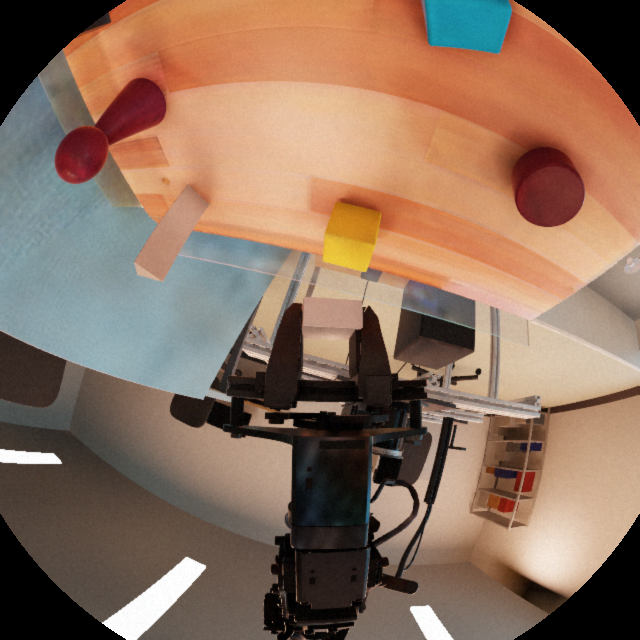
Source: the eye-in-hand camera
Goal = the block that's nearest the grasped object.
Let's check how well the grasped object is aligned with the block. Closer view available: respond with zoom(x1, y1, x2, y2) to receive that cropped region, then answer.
zoom(240, 180, 420, 360)
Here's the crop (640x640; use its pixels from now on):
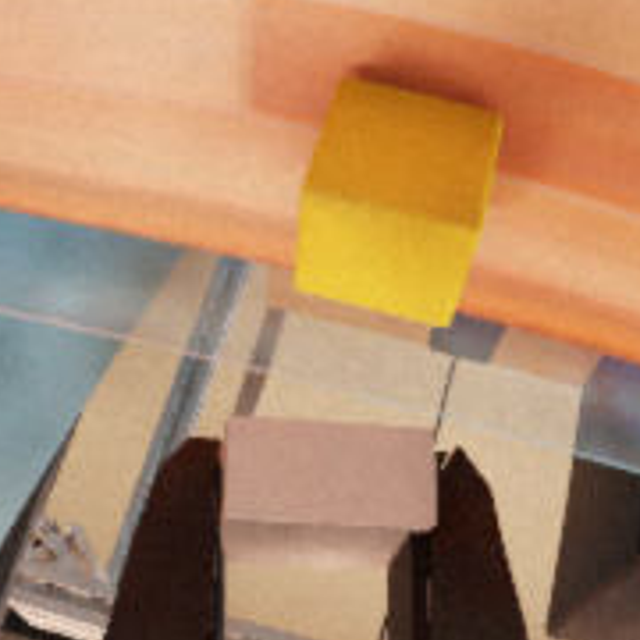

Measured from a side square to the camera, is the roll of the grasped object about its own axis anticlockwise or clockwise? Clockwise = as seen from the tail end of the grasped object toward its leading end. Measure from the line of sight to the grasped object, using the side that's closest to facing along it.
clockwise

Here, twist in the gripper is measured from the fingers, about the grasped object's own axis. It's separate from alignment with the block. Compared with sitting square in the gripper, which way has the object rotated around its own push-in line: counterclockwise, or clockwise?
It has rotated clockwise, by 5.7 degrees.

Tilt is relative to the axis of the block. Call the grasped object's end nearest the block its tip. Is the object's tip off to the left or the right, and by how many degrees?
The left, 14.2°

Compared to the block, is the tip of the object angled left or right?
Left.

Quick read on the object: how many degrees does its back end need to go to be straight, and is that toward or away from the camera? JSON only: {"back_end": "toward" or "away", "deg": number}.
{"back_end": "toward", "deg": 5.7}

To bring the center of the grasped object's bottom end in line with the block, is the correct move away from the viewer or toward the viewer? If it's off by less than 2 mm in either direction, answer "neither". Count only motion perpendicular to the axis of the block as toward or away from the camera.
neither

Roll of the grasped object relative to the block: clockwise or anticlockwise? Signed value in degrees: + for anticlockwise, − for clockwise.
-6.4

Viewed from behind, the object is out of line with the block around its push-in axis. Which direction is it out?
Clockwise
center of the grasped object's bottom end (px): [315, 453]
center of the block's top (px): [379, 264]
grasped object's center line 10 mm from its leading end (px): [315, 518]
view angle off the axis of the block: 52.9 degrees
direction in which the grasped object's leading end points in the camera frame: [0.02, -0.96, 0.27]
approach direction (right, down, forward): [0.26, -0.89, 0.36]
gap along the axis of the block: 37.3 mm
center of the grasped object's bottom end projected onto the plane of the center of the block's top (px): [369, 261]
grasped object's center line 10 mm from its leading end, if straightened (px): [299, 513]
